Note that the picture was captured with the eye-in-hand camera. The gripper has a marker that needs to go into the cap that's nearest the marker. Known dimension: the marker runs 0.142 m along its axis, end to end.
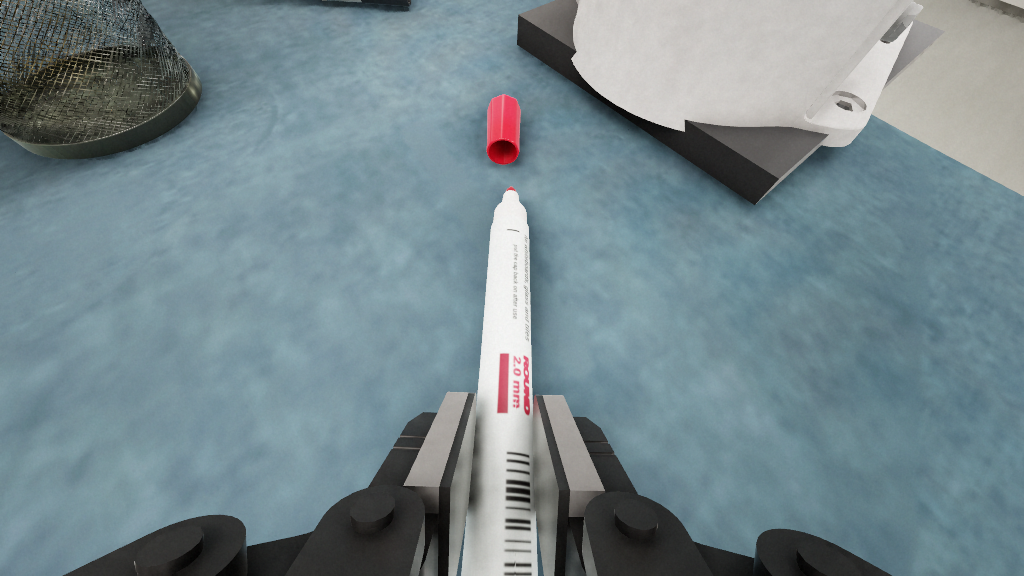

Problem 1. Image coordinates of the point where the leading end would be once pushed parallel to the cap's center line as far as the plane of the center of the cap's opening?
(511, 146)
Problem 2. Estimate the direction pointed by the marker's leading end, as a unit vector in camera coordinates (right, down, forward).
[0.02, -0.79, 0.62]
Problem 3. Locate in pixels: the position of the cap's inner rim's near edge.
(502, 140)
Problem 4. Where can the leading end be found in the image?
(511, 187)
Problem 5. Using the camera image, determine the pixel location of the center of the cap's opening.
(502, 152)
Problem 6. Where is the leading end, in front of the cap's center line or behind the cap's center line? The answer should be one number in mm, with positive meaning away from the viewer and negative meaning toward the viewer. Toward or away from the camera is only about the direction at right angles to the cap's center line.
-4
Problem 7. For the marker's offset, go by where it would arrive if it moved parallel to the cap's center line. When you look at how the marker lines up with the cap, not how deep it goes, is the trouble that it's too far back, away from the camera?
No
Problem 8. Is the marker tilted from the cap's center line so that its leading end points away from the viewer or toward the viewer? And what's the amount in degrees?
9° away
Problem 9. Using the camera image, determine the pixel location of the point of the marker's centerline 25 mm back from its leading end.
(509, 227)
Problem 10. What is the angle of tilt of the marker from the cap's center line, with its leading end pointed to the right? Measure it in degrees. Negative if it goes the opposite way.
1
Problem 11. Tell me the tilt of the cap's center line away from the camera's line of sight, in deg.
40
